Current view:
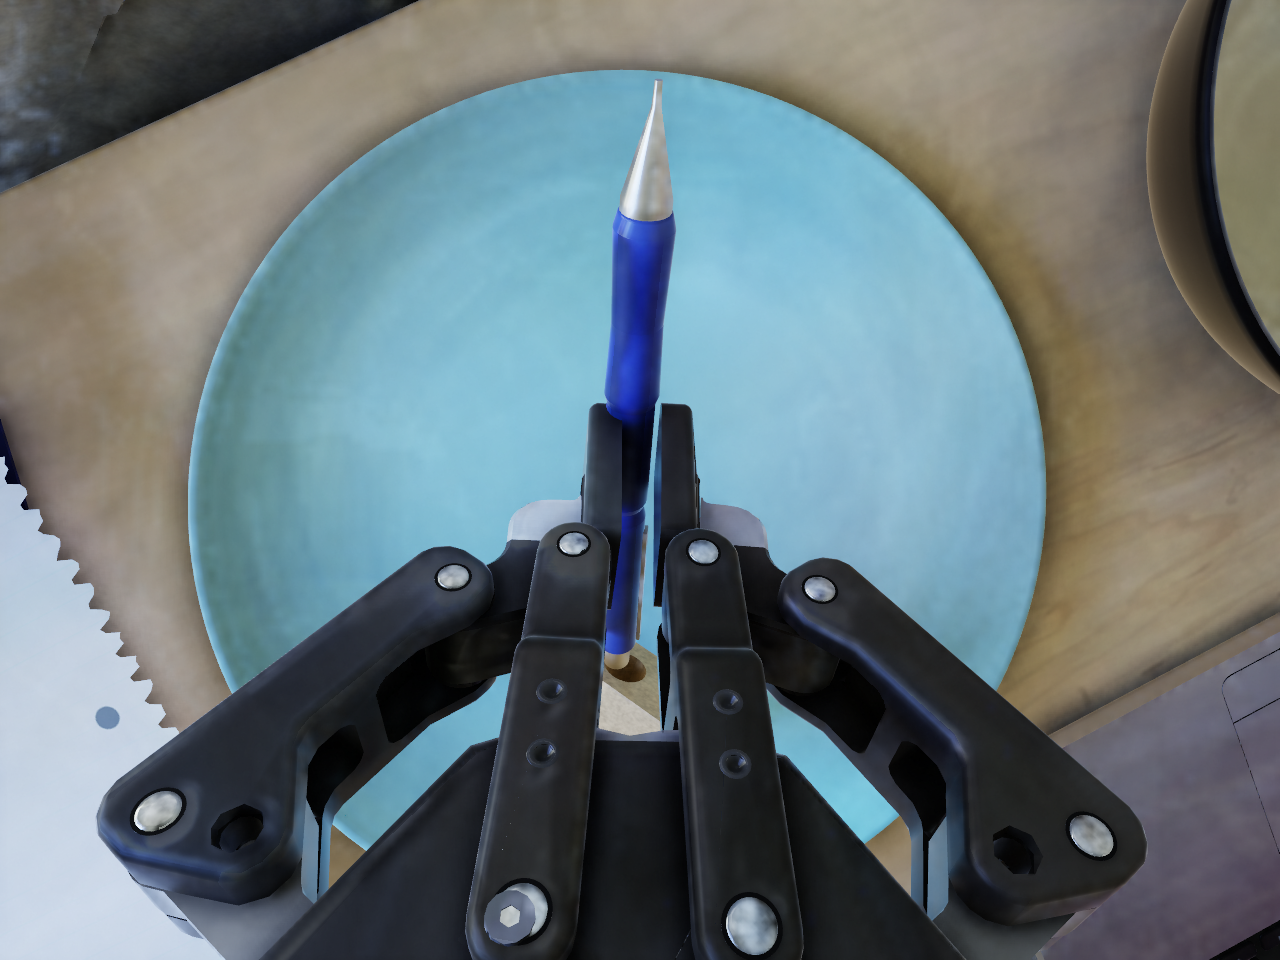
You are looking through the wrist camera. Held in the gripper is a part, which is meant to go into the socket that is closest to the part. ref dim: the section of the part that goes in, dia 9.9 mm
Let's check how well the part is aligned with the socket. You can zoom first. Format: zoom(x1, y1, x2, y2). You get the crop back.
zoom(560, 540, 730, 710)
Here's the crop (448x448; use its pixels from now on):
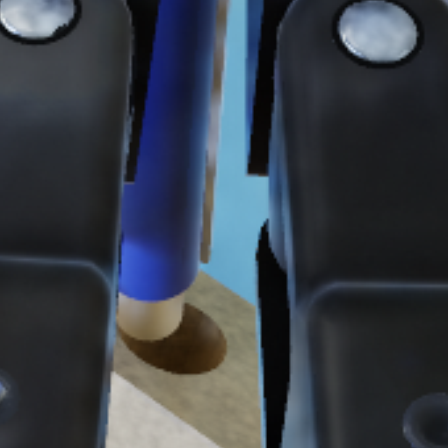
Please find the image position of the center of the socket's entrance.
x=172, y=335
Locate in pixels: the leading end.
x=148, y=317
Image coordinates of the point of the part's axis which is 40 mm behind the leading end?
x=165, y=47
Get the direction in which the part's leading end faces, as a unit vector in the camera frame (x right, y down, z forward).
[-0.06, 0.75, 0.66]
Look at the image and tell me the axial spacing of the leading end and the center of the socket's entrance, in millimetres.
1.6 mm
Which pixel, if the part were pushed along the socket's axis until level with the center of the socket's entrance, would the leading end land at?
x=143, y=329
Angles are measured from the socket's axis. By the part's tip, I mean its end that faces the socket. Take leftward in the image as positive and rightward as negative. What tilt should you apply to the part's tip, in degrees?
10°
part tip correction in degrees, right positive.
-10
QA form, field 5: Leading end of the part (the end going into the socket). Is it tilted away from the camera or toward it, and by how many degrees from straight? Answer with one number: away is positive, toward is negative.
17°
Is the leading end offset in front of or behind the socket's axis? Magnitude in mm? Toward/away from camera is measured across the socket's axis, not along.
In front, 0.8 mm
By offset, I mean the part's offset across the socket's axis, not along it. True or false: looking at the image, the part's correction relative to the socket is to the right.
True
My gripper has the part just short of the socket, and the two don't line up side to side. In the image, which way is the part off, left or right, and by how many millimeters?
Left, 2.9 mm
